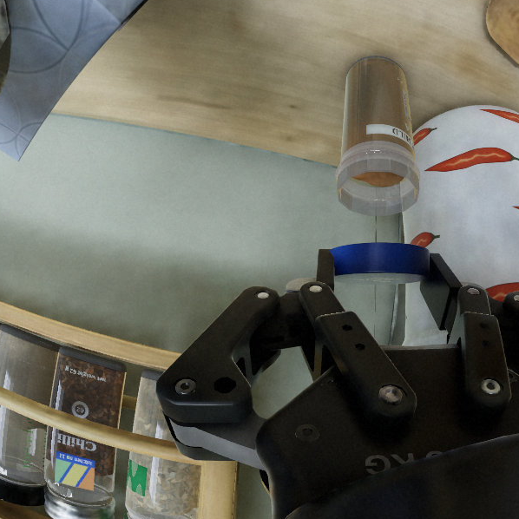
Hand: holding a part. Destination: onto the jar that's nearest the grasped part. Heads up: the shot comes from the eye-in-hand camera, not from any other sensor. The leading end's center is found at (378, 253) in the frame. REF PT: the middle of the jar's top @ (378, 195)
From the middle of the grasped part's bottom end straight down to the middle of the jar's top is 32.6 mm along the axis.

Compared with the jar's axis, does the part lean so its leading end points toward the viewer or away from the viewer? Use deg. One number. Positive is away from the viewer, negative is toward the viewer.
-13.1
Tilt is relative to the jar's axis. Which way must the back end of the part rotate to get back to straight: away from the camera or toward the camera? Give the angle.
Toward the camera, 13.1°
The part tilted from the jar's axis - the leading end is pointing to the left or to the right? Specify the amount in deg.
0.9 degrees left
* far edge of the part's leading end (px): (378, 262)
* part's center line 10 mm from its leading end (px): (378, 273)
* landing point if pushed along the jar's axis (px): (378, 197)
